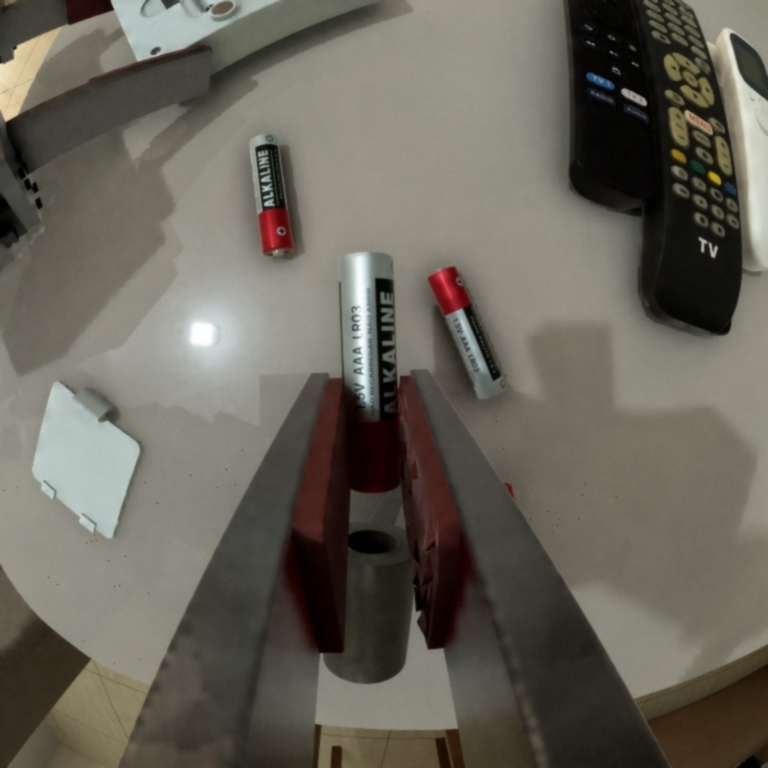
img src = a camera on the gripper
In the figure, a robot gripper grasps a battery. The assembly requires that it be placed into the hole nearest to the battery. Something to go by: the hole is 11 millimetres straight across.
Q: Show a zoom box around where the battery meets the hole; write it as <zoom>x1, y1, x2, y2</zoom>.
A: <zoom>200, 260, 590, 650</zoom>
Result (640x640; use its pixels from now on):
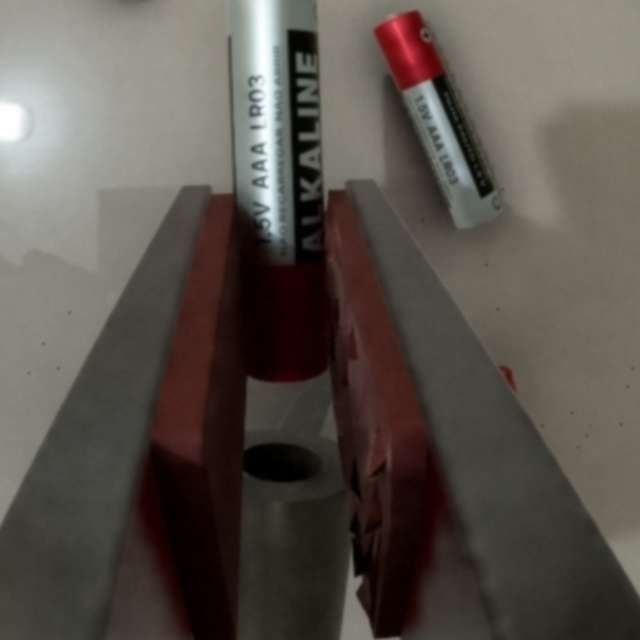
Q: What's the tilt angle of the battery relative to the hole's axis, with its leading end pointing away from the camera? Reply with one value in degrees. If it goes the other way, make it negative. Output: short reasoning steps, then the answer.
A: If it were straight, the battery would be seen about 70° from end-on
It's seen about 69° from end-on
Its rear end leans 70 - 69 = 1° nearer to the camera, so its leading end points further from the camera
Answer: 1
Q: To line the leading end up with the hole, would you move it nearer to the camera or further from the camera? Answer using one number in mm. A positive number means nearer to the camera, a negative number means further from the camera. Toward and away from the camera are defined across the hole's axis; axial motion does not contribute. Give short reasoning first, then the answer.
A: Leading end at [286, 377], hole at [280, 461]
Gap along the axis ≈ 12.8 mm
Pushed straight in, it lands at [280, 472]
Its miss has a component of 10.3 px nearer to the camera
Scale that way ≈ 3.66 px/mm
Offset = 10.3 / 3.66 = 2.8 mm
Answer: -2.8
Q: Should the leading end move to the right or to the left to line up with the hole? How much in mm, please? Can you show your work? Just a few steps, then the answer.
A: Leading end at [286, 377], hole at [280, 461]
Gap along the axis ≈ 12.8 mm
Pushed straight in, it lands at [280, 472]
Its miss has a component of 0.8 px to the right
Scale that way ≈ 7.93 px/mm
Offset = 0.8 / 7.93 = 0.1 mm
Answer: 0.1 mm left
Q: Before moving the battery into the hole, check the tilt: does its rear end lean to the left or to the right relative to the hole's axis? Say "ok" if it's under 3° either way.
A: left
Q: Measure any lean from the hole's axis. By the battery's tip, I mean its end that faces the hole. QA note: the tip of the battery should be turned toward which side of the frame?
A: Left
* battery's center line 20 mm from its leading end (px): [278, 209]
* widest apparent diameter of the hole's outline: 86 px
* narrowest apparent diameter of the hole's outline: 39 px
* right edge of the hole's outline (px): [323, 463]
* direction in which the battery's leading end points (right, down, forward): [0.04, 0.99, 0.10]
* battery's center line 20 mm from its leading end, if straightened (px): [296, 209]
